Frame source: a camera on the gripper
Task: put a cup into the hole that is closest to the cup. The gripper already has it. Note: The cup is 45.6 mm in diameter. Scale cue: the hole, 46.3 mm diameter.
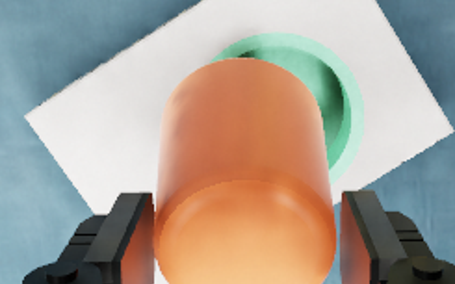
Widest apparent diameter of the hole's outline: 150 px
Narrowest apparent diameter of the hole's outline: 145 px
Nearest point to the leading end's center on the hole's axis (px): (279, 134)
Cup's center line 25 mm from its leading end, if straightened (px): (241, 156)
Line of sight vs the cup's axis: 29.5°
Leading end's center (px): (241, 130)
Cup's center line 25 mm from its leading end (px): (240, 180)
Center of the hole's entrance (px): (276, 120)

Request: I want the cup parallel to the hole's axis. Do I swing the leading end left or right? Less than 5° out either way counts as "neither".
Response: neither

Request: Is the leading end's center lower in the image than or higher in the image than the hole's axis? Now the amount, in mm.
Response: 1.1 mm higher

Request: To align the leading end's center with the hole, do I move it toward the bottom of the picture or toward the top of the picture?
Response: Down
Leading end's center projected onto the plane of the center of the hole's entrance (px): (242, 116)

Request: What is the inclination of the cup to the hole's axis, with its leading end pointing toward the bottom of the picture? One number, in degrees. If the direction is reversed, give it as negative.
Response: -14.9

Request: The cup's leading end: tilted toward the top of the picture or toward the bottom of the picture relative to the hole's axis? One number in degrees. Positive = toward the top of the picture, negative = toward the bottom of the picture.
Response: +14.9

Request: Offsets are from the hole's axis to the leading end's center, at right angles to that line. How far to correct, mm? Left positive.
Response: -10.6 mm

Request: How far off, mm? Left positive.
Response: 10.6 mm
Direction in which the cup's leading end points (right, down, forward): [-0.03, -0.41, 0.91]
